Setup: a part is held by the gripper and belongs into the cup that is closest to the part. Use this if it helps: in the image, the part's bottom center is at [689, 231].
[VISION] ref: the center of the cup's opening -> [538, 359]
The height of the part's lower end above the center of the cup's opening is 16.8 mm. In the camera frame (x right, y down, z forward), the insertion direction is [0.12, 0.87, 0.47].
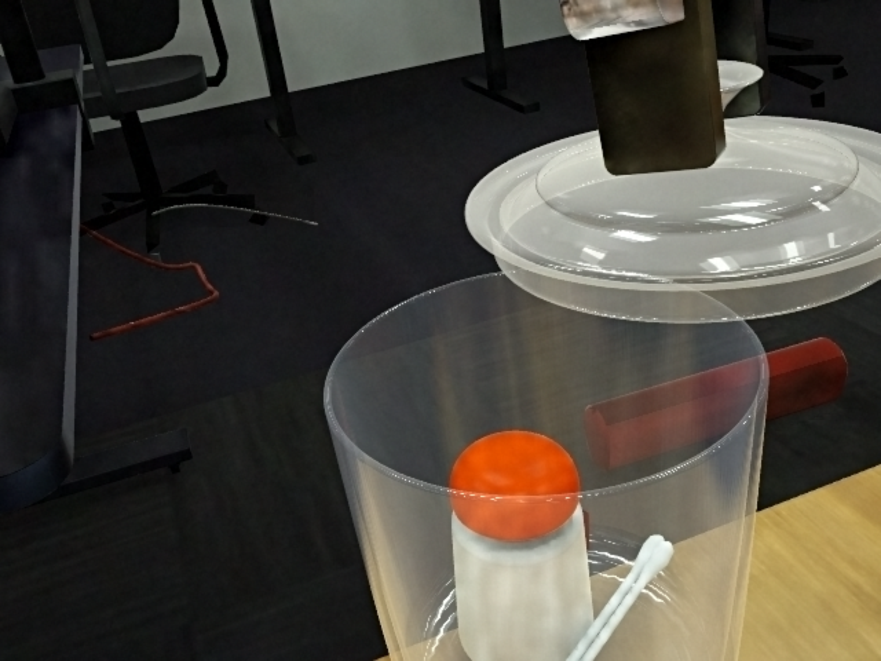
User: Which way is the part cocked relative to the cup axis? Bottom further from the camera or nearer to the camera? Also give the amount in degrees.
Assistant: 1° nearer
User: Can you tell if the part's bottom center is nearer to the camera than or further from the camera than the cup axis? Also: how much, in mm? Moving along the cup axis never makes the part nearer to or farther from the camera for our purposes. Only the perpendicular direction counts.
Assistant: 23.1 mm further
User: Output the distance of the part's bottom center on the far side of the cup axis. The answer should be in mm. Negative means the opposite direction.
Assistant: 23.1
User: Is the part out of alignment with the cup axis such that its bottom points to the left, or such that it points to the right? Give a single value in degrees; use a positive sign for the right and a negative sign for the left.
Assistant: 1
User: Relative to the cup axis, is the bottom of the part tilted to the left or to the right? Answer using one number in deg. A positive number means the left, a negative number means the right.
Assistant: -1
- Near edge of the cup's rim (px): [521, 496]
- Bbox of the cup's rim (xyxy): [333, 268, 760, 494]
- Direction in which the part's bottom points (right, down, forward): [0.14, 0.88, 0.46]
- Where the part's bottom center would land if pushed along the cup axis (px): [688, 301]
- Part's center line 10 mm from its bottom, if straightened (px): [690, 186]
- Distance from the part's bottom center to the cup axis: 39.3 mm
